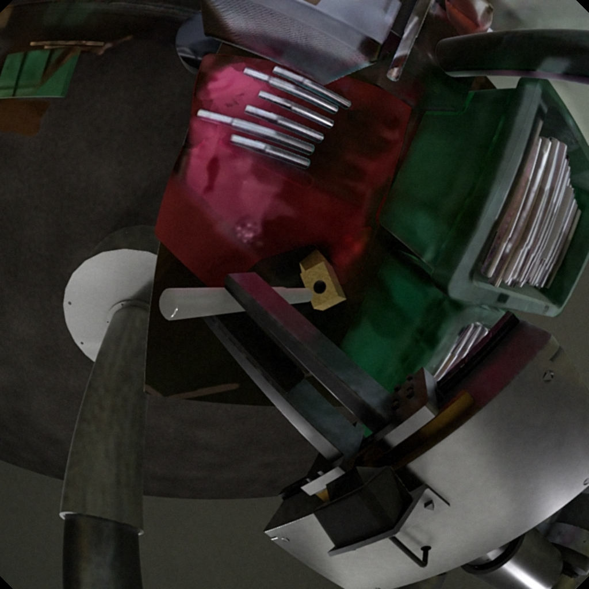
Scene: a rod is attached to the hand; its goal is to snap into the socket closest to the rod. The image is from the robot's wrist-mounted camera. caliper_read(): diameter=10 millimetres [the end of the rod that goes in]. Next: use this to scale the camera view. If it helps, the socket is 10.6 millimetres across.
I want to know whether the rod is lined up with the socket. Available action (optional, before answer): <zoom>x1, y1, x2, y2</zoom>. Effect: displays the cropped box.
<zoom>250, 250, 350, 350</zoom>
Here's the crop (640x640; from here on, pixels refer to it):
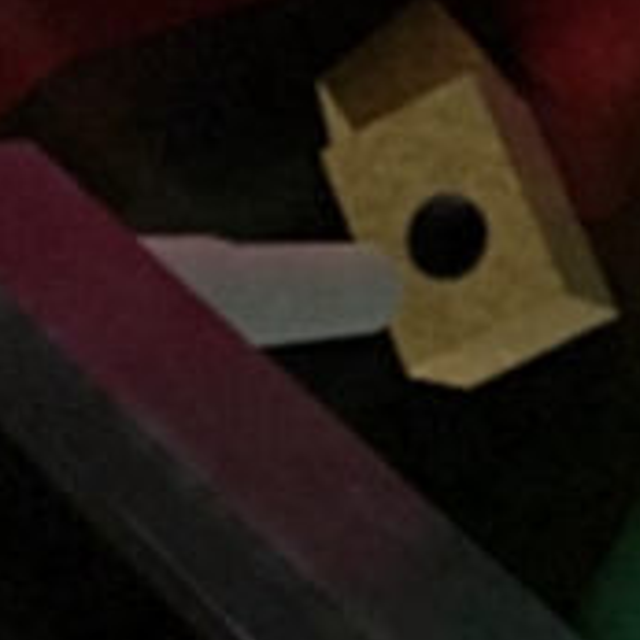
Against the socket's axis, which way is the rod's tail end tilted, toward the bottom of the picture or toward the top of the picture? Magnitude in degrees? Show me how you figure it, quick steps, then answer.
Leading end at (367, 288)
30 mm back along its center line: (244, 296)
If it were straight, that would be at (243, 251)
The difference has a component of 42.0 px toward the bottom of the picture
At about 10.16 px/mm, that's 42.0 / 10.16 = 4.1 mm
Its tail end leans asin(4.1 / 30) = 8° that way, so its leading end points toward the top of the picture
Answer: down, 8°
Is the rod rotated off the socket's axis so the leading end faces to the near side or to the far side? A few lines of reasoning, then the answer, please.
Leading end at (367, 288)
30 mm back along its center line: (244, 296)
If it were straight, that would be at (243, 251)
The difference has a component of 13.7 px to the near side
At about 8.9 px/mm, that's 13.7 / 8.9 = 1.5 mm
Its tail end leans asin(1.5 / 30) = 3° that way, so its leading end points to the far side
Answer: far side
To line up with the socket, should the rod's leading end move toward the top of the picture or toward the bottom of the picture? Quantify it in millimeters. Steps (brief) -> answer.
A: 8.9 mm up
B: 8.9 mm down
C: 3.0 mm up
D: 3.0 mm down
Leading end at (367, 288), socket at (446, 237)
Gap along the axis ≈ 25.9 mm
Pushed straight in, it lands at (450, 312)
Its miss has a component of 70.3 px toward the bottom of the picture
Scale that way ≈ 7.9 px/mm
Offset = 70.3 / 7.9 = 8.9 mm
Answer: A
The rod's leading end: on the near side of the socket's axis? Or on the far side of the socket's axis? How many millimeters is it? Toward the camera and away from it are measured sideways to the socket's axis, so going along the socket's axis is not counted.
near side, 3.9 mm
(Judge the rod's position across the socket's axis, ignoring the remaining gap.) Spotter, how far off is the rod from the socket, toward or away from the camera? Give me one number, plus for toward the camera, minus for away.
+3.9 mm
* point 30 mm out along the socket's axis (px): (348, 198)
